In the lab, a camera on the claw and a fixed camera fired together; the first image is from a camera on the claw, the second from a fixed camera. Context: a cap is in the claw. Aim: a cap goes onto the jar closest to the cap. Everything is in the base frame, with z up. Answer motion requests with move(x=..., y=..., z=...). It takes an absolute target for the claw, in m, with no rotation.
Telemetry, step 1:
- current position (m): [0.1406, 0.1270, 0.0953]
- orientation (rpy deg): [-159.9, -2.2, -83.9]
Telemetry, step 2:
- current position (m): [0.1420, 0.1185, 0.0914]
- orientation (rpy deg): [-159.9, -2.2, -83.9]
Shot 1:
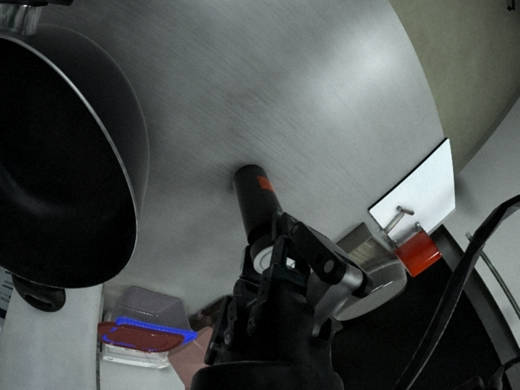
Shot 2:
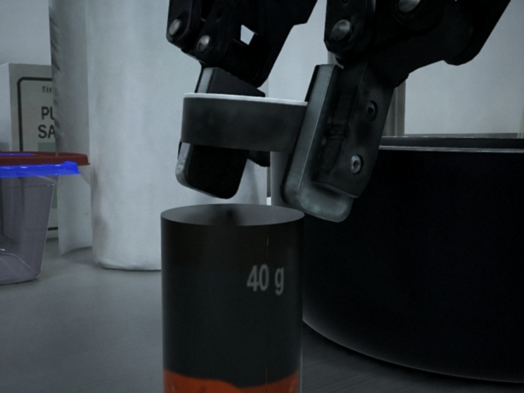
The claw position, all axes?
[0.1420, 0.1185, 0.0914]
